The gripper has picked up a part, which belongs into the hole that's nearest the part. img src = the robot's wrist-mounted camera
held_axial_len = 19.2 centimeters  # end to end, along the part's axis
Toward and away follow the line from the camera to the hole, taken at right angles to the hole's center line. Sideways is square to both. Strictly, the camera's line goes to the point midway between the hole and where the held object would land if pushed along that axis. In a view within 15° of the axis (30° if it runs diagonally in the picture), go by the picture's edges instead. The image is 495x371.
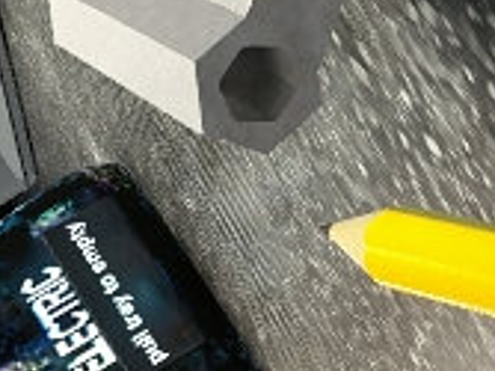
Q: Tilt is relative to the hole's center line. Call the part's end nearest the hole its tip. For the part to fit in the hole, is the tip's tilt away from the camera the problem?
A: No
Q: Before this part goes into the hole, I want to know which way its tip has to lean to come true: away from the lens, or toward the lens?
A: Away from the lens
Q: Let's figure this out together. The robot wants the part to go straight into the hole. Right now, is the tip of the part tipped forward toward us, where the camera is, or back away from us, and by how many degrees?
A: Forward toward us, 2 degrees.
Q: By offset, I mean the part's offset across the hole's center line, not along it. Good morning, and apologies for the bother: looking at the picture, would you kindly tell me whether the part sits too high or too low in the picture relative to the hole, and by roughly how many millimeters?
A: Too low, by 9.0 mm
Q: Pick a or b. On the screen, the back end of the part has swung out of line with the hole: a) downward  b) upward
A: b
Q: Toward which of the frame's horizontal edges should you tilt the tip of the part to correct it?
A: Toward the top edge
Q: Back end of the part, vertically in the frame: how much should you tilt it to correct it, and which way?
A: 9°, down
